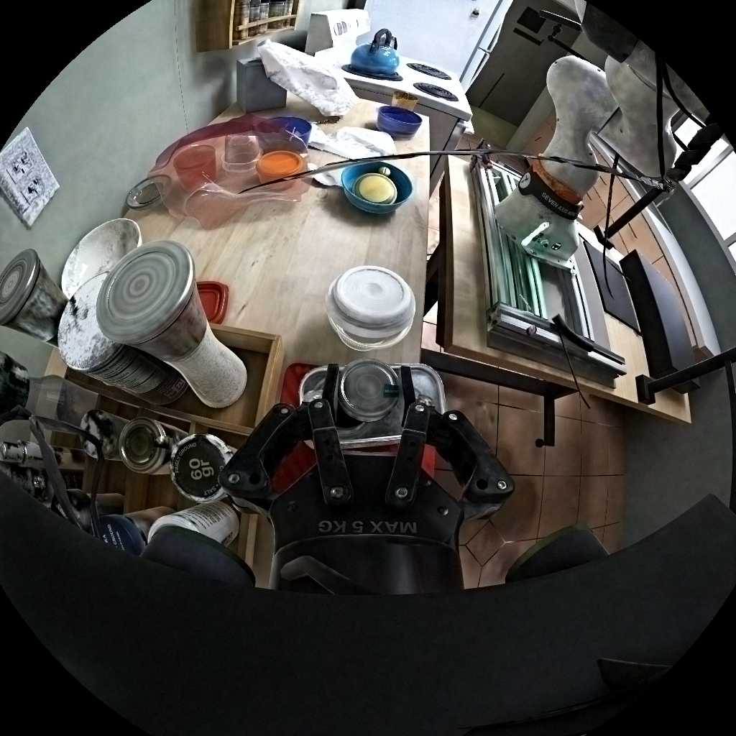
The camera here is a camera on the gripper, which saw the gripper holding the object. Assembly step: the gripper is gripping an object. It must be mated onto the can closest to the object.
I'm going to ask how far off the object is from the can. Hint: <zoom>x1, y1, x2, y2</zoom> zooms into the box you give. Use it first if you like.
<zoom>290, 310, 430, 450</zoom>
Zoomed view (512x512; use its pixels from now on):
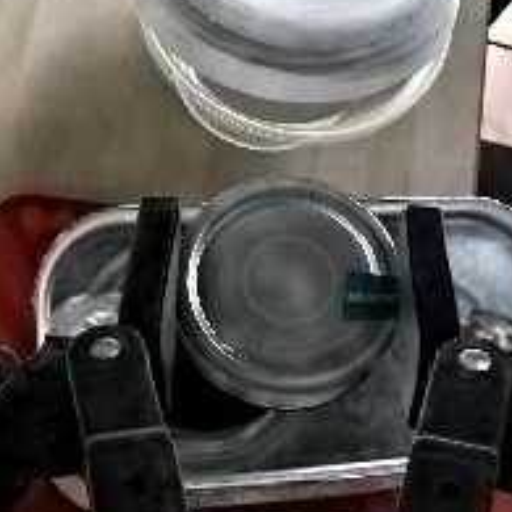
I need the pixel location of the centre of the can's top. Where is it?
[205, 334]
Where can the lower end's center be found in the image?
[284, 304]
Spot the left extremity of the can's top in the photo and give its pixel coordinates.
[106, 329]
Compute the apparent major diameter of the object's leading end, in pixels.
221
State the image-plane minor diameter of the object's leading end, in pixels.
205
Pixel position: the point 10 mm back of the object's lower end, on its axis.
[288, 285]
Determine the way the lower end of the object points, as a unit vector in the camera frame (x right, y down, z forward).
[-0.09, 0.43, 0.90]
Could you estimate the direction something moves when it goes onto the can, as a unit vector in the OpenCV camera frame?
[-0.21, 0.31, 0.93]
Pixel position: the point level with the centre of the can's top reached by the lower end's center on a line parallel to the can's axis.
[278, 310]
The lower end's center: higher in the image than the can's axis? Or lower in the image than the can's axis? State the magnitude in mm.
6 mm higher
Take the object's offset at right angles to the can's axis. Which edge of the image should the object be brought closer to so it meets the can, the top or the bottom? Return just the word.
bottom
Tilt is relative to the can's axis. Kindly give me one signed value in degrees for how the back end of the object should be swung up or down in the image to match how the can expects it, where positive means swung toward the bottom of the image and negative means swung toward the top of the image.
+7°
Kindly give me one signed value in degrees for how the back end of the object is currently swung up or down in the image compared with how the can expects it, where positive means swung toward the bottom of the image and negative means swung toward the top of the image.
-7°
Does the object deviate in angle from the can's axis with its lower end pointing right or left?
right
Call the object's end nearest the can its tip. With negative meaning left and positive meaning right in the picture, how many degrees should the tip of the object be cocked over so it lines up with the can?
-7°
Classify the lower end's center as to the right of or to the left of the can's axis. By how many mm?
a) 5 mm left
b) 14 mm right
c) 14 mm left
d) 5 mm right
b
